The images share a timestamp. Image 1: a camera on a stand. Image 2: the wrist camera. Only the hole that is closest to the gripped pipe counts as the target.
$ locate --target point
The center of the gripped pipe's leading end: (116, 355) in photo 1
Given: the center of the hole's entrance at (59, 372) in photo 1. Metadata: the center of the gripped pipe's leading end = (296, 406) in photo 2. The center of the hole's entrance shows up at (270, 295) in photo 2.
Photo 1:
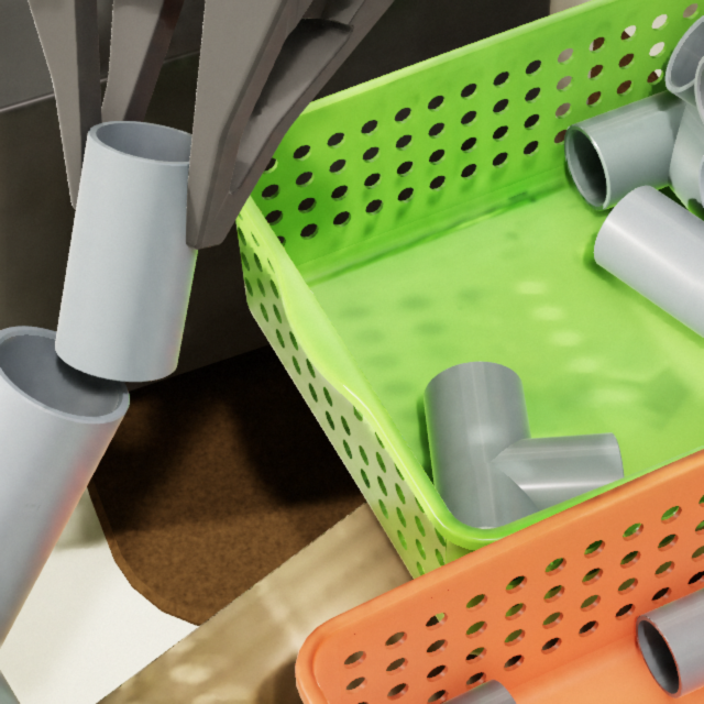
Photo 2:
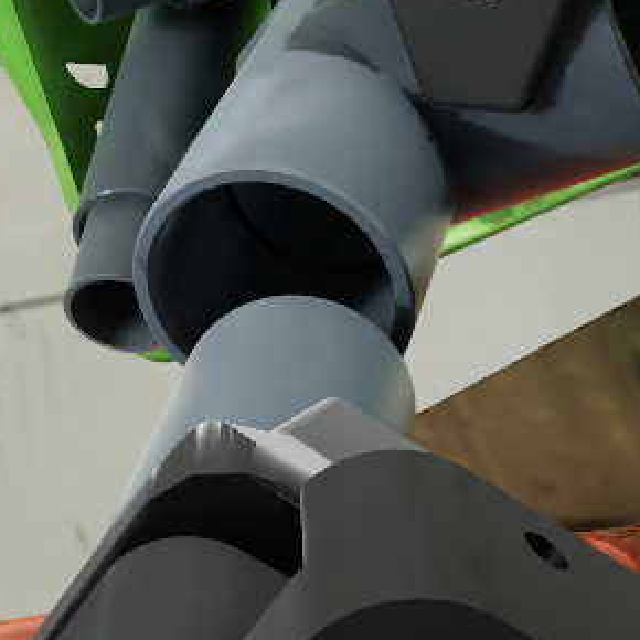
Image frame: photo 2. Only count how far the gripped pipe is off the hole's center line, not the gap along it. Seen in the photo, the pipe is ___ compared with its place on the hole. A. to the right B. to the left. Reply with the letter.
A
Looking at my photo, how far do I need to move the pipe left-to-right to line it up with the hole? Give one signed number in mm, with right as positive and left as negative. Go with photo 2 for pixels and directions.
-9.0 mm
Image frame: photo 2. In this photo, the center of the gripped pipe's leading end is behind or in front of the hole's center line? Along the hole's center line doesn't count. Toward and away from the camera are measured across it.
behind
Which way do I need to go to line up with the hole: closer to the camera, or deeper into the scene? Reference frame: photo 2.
Closer to the camera.
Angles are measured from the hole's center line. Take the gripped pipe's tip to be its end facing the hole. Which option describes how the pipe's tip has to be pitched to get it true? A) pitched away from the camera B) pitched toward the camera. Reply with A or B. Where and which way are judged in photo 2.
B
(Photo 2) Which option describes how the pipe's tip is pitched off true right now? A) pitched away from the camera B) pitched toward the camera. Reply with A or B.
A
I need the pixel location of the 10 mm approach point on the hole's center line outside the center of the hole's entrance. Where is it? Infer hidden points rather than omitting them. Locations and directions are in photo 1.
(75, 341)
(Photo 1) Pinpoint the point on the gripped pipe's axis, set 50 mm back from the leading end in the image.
(148, 167)
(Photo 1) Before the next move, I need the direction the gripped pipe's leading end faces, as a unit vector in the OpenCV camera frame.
[-0.20, 0.91, 0.38]
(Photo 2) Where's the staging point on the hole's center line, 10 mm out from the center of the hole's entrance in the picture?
(249, 338)
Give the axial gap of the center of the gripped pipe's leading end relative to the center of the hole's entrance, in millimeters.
7.2 mm
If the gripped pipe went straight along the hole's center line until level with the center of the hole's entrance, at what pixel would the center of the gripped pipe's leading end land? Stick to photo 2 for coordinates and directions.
(310, 374)
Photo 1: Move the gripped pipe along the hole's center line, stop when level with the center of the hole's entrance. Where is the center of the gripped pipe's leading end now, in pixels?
(104, 378)
